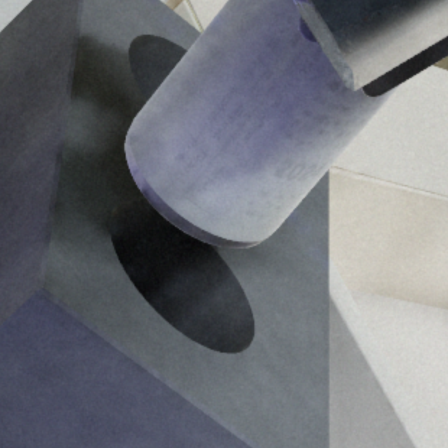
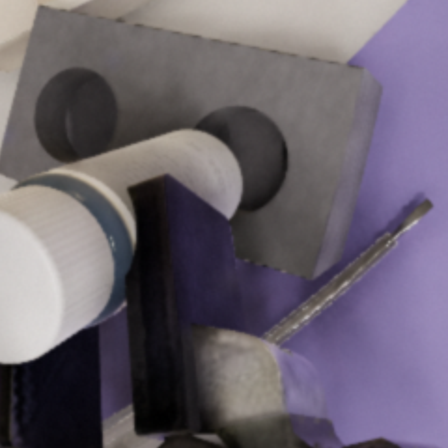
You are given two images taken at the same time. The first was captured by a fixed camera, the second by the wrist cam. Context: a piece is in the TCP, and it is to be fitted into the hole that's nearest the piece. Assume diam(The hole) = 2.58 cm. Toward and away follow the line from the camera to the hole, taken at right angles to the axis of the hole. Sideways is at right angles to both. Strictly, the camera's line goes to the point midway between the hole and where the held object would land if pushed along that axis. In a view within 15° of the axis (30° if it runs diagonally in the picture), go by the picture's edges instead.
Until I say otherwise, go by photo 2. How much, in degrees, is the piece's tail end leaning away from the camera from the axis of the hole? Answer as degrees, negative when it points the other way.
-3.5

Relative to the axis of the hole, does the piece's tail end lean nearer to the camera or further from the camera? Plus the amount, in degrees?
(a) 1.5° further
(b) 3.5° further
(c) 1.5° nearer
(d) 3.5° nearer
d

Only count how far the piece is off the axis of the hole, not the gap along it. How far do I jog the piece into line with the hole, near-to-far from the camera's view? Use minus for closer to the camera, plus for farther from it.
-6.4 mm

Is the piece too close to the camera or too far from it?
Too far

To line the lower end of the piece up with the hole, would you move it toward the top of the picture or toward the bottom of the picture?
Up

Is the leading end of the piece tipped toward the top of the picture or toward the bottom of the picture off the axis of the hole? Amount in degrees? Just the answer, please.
Up, 10.0°

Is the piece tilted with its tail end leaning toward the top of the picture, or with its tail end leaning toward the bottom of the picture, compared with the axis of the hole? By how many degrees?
Down, 10.0°

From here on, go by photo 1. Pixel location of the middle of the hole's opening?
(183, 276)

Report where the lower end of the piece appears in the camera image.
(195, 186)

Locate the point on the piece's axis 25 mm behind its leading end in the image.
(298, 61)

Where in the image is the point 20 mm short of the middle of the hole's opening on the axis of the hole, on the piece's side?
(284, 183)

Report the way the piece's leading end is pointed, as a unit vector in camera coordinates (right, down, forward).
[-0.57, 0.63, 0.53]

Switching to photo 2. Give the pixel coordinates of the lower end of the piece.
(193, 180)

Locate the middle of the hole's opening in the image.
(234, 160)

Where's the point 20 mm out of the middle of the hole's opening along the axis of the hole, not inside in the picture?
(203, 158)

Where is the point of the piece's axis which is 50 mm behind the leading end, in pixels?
(91, 236)

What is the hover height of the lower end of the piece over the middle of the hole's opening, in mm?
9.1 mm

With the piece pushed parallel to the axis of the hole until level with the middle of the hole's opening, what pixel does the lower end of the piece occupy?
(208, 180)

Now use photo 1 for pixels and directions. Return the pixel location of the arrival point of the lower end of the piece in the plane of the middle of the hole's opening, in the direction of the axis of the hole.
(149, 229)

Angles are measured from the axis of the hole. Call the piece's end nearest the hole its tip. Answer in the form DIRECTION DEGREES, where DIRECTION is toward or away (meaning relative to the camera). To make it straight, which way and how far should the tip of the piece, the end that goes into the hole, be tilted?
toward 8.6

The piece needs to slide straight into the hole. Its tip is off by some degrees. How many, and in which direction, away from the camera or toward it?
8.6 degrees, away from the camera.
